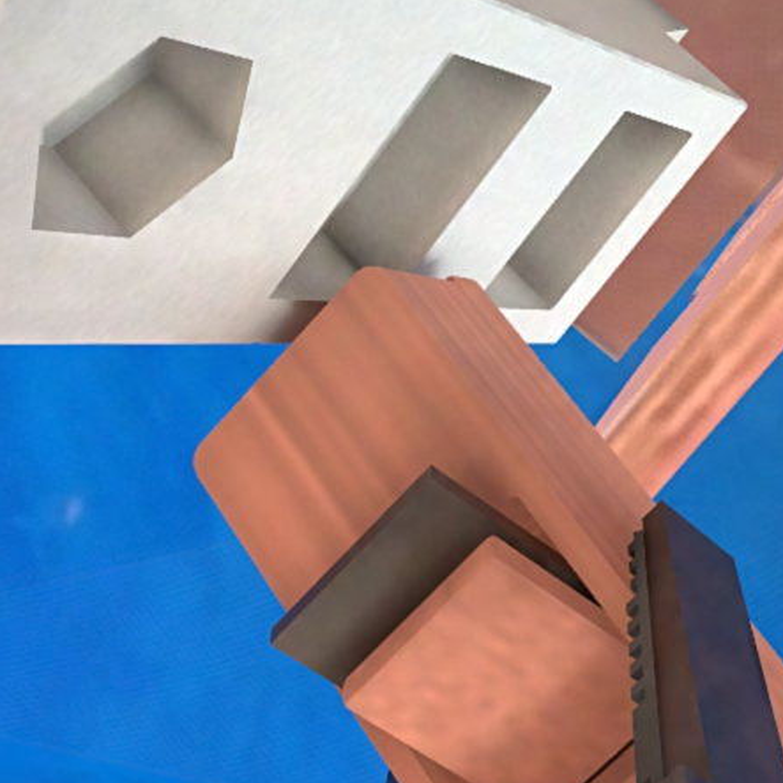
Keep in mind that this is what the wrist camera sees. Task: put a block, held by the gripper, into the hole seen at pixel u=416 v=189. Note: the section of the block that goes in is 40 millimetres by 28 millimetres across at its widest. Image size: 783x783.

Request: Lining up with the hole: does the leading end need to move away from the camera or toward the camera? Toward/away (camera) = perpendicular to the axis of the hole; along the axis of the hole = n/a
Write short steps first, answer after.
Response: Leading end at (335, 365), hole at (416, 189)
Gap along the axis ≈ 4.1 mm
Pushed straight in, it lands at (318, 345)
Its miss has a component of 49.0 px away from the camera
Scale that way ≈ 3.17 px/mm
Offset = 49.0 / 3.17 = 15.5 mm
So: toward
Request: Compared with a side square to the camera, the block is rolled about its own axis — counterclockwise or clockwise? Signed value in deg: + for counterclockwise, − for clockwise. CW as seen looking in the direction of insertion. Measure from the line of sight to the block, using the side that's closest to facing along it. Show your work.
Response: Across its leading end, its midline runs from (249, 458) to (426, 267)
Square to the camera, that would run from (219, 449) to (448, 282)
So it's rolled about 26° counterclockwise
So: 26
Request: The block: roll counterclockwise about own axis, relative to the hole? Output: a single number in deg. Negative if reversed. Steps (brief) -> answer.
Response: Across its leading end, its midline runs from (249, 458) to (426, 267)
Matched to the hole, that would run from (253, 458) to (423, 266)
So it's rolled about 3° clockwise
So: -3
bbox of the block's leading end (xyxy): [186, 256, 476, 459]
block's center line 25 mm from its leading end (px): (434, 499)
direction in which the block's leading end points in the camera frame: [-0.59, -0.70, 0.40]
